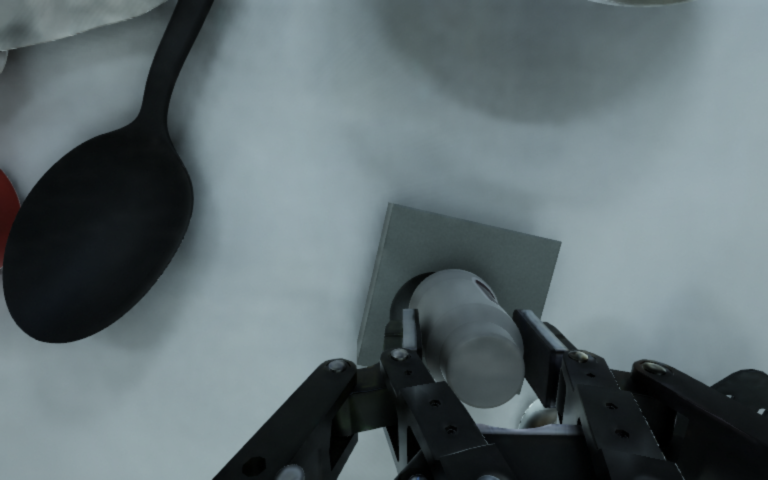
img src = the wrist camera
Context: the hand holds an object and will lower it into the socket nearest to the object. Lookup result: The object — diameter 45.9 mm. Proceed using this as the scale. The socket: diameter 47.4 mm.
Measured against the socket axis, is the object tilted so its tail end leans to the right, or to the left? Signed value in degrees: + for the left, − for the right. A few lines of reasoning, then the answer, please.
Leading end at [451, 312]
50 mm back along its center line: [470, 348]
If it were straight, that would be at [483, 351]
The difference has a component of 12.8 px to the left
At about 2.54 px/mm, that's 12.8 / 2.54 = 5.0 mm
Its tail end leans asin(5.0 / 50) = 6° that way, so its leading end points to the right
Answer: 6
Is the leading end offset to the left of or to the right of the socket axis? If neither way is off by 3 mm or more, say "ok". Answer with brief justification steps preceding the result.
Leading end at [451, 312], socket at [433, 315]
Gap along the axis ≈ 5.3 mm
Pushed straight in, it lands at [449, 308]
Its miss has a component of 15.9 px to the right
Scale that way ≈ 1.85 px/mm
Offset = 15.9 / 1.85 = 8.6 mm
Answer: Right
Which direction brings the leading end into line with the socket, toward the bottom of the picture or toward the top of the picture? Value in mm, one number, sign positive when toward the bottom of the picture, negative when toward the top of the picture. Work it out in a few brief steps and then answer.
Leading end at [451, 312], socket at [433, 315]
Gap along the axis ≈ 5.3 mm
Pushed straight in, it lands at [449, 308]
Its miss has a component of 6.1 px toward the top of the picture
Scale that way ≈ 1.82 px/mm
Offset = 6.1 / 1.82 = 3.4 mm
Answer: 3.4
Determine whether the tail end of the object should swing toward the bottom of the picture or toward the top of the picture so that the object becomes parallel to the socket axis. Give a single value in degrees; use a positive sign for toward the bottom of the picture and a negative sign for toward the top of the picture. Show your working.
Leading end at [451, 312]
50 mm back along its center line: [470, 348]
If it were straight, that would be at [483, 351]
The difference has a component of 3.5 px toward the top of the picture
At about 2.48 px/mm, that's 3.5 / 2.48 = 1.4 mm
Its tail end leans asin(1.4 / 50) = 2° that way, so its leading end points toward the bottom of the picture
Answer: 2
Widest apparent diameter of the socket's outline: 89 px
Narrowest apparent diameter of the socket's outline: 84 px
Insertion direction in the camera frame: [-0.07, -0.12, 0.99]
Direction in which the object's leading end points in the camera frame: [0.03, -0.09, 1.00]
